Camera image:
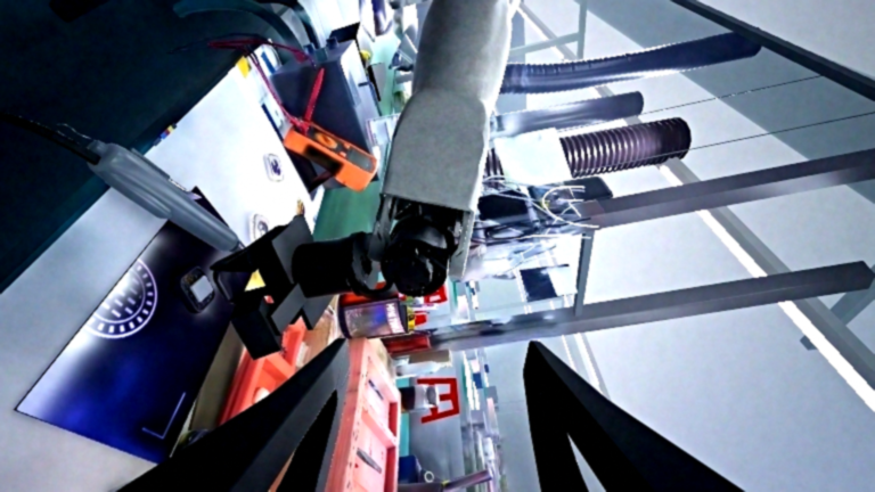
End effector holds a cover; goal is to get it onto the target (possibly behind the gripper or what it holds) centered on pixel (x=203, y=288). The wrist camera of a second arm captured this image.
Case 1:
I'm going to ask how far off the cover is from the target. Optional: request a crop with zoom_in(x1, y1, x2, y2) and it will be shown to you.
zoom_in(160, 230, 280, 350)
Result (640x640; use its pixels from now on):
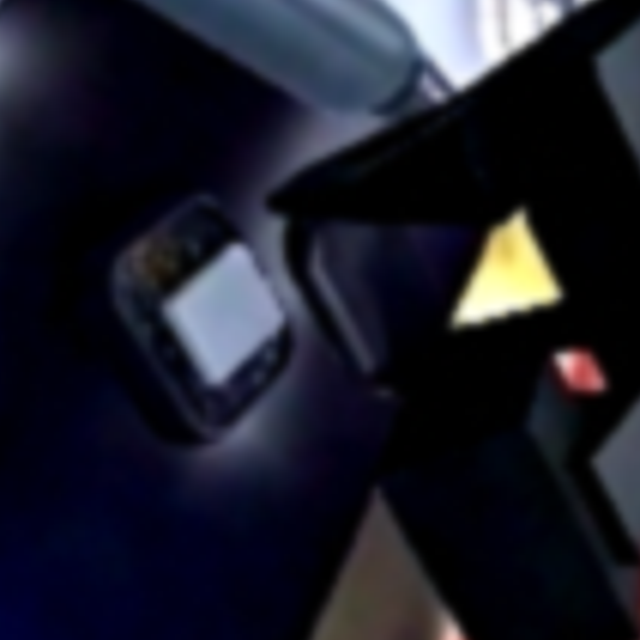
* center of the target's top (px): (233, 311)
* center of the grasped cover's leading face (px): (360, 281)
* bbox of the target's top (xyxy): [171, 239, 291, 386]
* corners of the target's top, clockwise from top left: (171, 302), (245, 239), (291, 320), (221, 386)
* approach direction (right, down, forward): [-0.98, 0.18, 0.11]
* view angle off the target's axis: 50°
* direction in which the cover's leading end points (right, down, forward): [-0.97, 0.22, 0.04]
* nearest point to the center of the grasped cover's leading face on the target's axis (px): (351, 289)
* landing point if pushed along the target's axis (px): (243, 303)
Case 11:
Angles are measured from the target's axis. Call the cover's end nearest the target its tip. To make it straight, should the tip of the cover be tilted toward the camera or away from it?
The tip should be tilted 4° away from the camera.
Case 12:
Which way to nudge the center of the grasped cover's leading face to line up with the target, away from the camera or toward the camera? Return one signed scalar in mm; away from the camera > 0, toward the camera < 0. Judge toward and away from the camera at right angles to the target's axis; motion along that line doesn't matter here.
-3
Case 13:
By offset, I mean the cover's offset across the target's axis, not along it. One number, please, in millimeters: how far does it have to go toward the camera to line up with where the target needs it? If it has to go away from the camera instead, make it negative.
+3 mm
